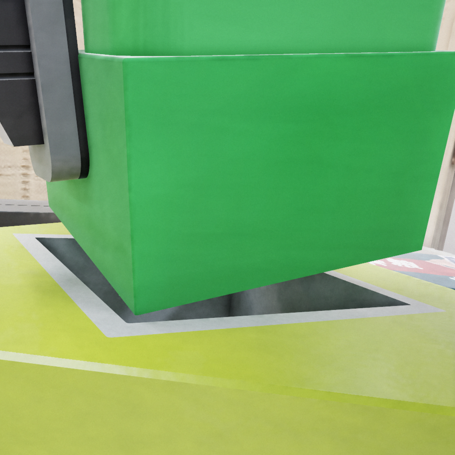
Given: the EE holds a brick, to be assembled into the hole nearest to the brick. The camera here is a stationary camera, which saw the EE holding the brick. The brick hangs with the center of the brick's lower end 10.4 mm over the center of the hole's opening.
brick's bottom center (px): (213, 225)
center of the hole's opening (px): (203, 267)
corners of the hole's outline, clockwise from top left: (34, 237), (239, 241), (412, 305), (126, 323)
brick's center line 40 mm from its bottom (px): (220, 31)
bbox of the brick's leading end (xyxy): [48, 178, 423, 315]
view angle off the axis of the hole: 77 degrees
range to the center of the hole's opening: 11.9 cm
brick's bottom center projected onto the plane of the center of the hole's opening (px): (207, 268)
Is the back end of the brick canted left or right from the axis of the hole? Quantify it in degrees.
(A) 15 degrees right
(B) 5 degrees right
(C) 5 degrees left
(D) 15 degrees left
C
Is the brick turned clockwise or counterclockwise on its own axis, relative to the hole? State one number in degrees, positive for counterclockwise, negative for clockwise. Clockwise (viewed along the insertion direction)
-2
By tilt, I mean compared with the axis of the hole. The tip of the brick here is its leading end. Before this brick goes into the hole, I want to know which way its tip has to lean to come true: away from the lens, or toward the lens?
Toward the lens
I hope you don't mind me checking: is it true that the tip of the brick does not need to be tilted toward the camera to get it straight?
No
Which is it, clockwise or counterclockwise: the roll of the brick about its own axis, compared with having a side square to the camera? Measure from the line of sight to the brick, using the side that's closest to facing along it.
counterclockwise
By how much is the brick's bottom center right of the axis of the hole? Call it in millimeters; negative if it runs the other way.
1.1
